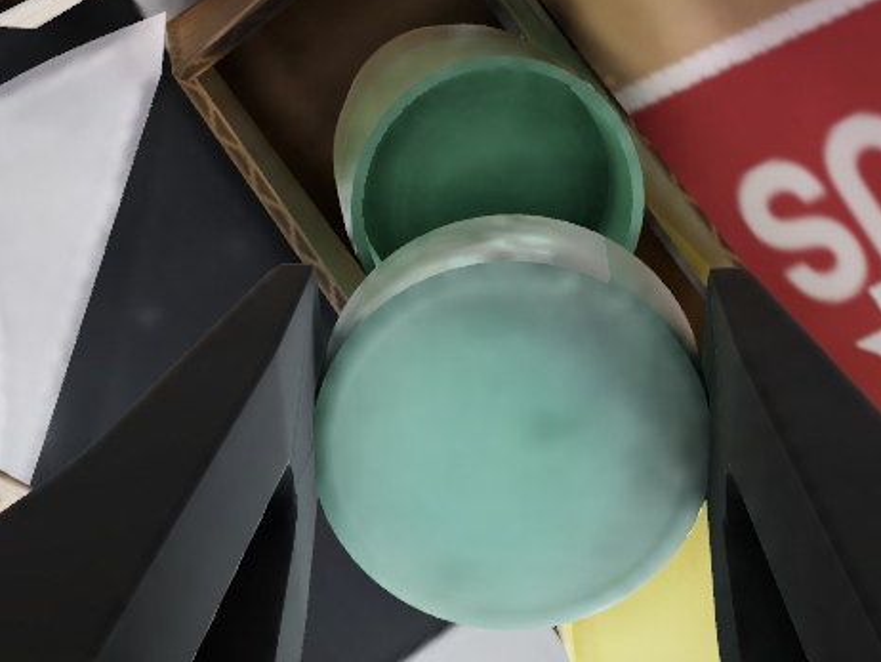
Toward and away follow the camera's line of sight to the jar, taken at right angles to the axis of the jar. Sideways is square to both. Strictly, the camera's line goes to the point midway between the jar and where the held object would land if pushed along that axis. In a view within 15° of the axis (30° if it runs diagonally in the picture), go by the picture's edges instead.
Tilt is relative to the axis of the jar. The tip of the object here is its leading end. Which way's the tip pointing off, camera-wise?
Toward the camera.
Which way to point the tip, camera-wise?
Away from the camera.
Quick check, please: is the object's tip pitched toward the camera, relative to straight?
Yes
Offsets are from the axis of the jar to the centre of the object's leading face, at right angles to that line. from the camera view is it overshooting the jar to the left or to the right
to the left
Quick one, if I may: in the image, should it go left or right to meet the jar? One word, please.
right
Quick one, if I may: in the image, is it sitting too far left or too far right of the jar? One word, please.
left
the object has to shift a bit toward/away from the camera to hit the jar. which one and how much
toward, 11.9 mm
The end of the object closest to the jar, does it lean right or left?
It leans right.
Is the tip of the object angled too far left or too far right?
Too far right
